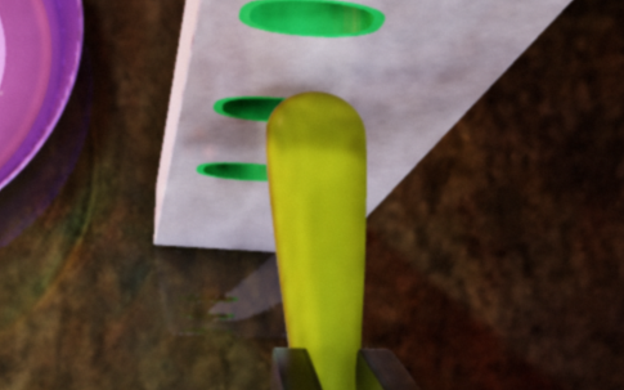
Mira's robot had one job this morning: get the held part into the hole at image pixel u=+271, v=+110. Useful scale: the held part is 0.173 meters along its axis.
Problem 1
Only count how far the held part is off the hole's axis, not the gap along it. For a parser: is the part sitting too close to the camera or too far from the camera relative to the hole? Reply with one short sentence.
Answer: It is too close to the camera.
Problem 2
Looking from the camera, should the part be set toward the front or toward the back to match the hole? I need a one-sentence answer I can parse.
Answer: It should be set toward the back.
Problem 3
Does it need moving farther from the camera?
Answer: Yes.
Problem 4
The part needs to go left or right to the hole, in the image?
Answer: Left
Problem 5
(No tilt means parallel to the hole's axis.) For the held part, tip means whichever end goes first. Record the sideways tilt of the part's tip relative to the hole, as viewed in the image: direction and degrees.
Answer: Left, 2°
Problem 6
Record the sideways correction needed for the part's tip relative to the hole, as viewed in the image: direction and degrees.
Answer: Right, 2°
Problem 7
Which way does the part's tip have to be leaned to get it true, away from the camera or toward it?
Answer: Away
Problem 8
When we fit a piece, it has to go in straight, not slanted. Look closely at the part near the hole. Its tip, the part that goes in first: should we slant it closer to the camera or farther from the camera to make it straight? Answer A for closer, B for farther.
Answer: B
